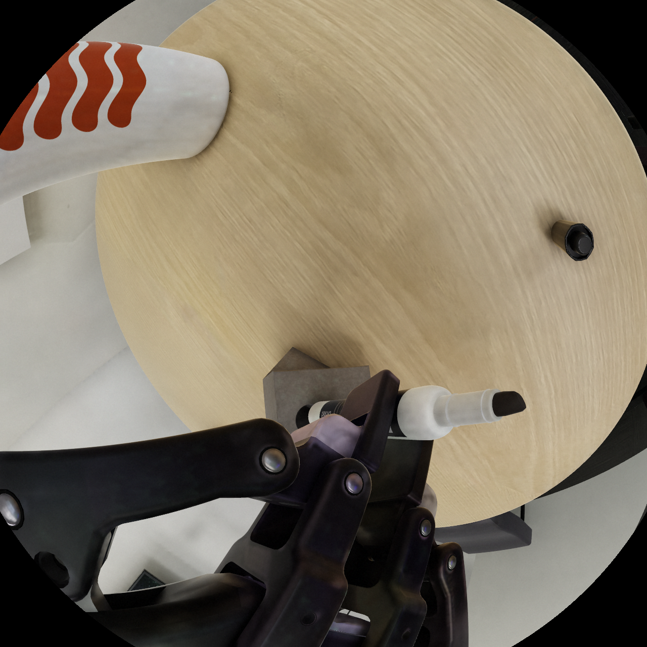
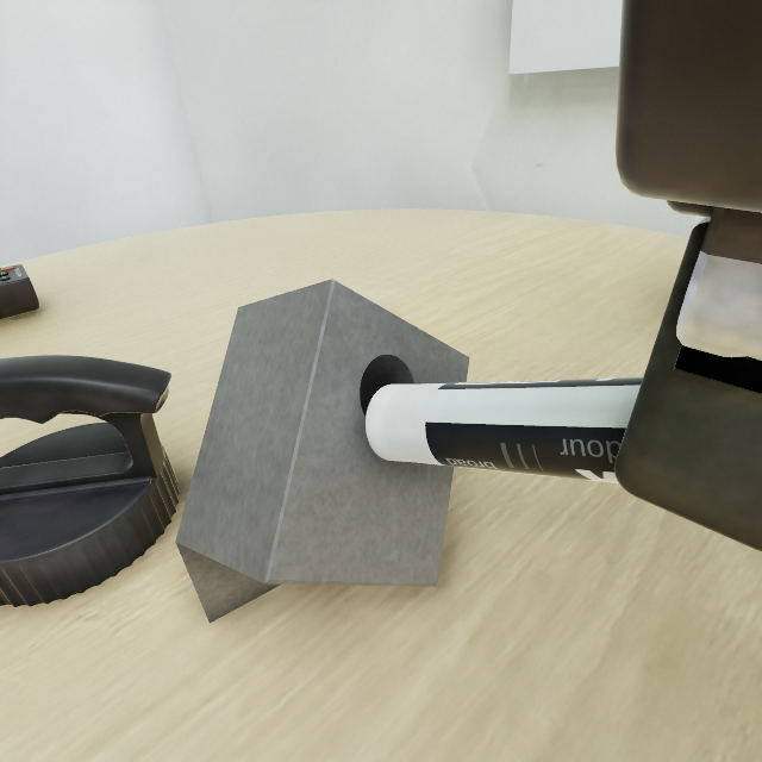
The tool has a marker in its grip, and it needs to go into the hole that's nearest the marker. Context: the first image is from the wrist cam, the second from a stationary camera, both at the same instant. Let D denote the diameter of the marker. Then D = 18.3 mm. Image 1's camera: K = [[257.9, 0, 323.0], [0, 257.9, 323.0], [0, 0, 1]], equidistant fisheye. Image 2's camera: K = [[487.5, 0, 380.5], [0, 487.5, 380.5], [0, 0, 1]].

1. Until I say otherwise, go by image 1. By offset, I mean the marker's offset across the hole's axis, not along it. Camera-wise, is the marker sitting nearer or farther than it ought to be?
farther
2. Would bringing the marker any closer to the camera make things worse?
No
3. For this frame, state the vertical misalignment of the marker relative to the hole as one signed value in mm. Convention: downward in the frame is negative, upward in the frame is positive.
+2.5 mm
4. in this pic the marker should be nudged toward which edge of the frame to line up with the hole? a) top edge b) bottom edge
b
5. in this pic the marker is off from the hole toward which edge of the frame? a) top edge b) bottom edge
a
